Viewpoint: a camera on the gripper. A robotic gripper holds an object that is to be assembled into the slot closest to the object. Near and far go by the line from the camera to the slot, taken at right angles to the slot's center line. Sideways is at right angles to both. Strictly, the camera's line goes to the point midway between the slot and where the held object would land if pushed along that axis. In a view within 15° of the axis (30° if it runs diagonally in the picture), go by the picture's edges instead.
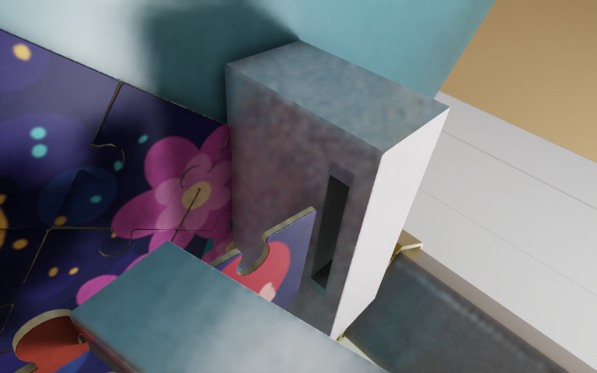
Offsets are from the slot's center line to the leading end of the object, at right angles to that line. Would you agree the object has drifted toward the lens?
No
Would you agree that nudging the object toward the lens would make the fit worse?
No
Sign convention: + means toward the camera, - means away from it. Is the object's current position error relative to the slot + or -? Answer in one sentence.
The error is -.
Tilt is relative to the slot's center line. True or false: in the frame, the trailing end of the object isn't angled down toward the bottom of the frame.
True
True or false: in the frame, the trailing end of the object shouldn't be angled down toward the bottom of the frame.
False
